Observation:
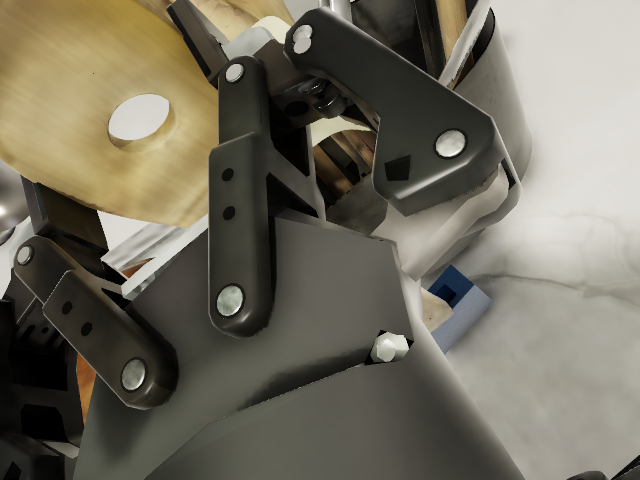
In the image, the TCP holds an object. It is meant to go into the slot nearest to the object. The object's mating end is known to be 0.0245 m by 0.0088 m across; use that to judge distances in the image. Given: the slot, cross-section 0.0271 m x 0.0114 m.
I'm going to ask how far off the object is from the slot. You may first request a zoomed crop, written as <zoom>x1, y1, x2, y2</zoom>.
<zoom>390, 280, 500, 390</zoom>
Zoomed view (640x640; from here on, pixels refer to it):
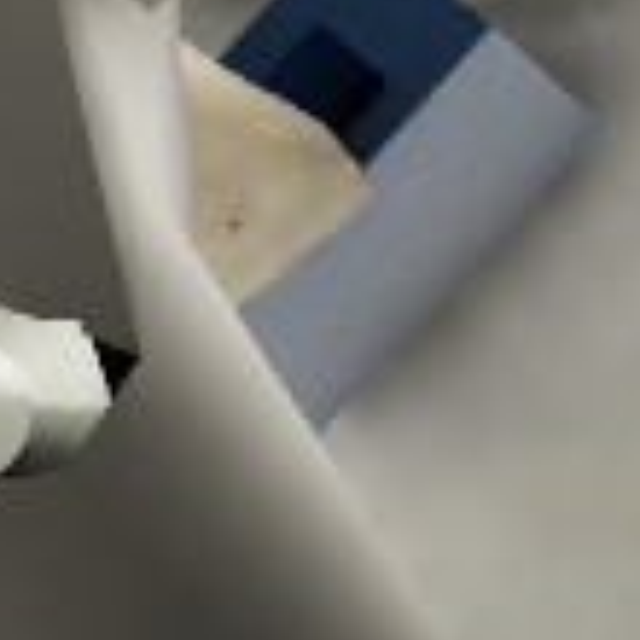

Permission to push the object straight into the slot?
Not yet. Roll the object 9 degrees counterclockwise, as seen from its tail end. Shift the object 11.4 mm up in the image. Then guide it straight in.

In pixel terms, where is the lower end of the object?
[273, 234]

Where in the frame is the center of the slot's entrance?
[271, 141]

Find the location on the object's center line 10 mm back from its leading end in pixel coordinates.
[240, 213]

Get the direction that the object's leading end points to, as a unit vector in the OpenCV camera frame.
[0.51, 0.33, 0.80]

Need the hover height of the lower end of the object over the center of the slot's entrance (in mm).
3.4

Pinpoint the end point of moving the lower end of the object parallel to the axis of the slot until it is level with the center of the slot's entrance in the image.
[283, 241]
